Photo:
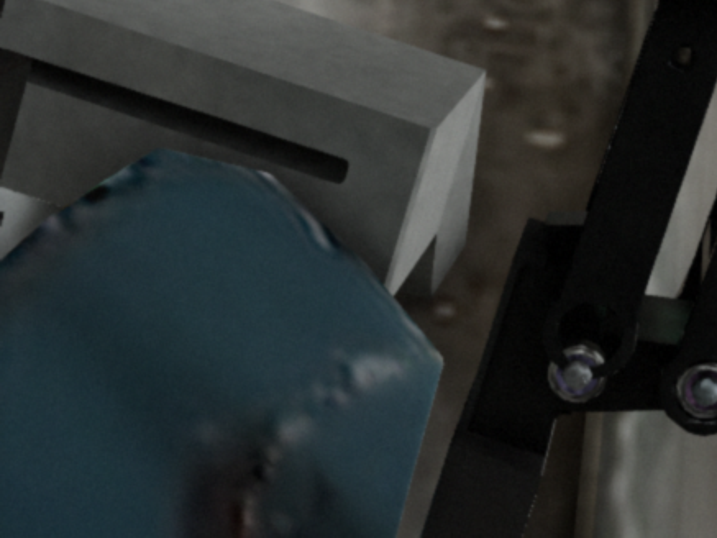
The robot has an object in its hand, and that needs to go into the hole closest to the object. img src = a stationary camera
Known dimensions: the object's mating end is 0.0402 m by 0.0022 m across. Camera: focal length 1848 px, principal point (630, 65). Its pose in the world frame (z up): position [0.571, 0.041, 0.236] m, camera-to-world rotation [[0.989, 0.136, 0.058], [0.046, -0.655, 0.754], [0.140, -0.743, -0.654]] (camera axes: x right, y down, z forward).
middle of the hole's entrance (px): (176, 117)
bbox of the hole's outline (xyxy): [8, 57, 345, 178]
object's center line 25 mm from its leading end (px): (271, 314)
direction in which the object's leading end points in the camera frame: [0.10, -0.21, 0.97]
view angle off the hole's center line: 23°
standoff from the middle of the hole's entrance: 1 mm
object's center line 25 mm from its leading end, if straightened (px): (273, 311)
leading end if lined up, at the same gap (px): (172, 120)
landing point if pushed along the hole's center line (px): (336, 237)

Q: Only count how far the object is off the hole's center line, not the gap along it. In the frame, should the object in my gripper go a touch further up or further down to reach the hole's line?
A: up

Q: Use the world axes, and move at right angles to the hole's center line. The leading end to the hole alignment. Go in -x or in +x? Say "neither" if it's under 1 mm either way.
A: -x

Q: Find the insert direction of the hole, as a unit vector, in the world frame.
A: [0.12, 0.87, -0.48]

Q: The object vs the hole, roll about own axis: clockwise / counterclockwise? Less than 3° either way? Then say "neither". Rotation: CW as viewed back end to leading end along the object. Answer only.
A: clockwise

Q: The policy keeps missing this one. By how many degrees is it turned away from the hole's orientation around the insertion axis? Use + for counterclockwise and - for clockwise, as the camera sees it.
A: -29°

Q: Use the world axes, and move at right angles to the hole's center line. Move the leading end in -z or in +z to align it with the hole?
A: +z

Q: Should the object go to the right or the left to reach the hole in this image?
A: The left

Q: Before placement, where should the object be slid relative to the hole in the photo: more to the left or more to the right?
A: It should be slid more to the left.

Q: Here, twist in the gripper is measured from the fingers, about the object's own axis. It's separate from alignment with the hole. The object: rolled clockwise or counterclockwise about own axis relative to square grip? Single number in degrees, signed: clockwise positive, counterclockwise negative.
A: +29

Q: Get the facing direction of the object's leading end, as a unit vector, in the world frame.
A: [0.12, 0.87, -0.47]

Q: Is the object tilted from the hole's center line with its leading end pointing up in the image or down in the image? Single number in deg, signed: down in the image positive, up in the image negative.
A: -1

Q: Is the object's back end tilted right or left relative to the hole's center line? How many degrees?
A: 0°

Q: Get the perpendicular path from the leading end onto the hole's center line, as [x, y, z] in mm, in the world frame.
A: [-19.9, 7.5, 8.4]
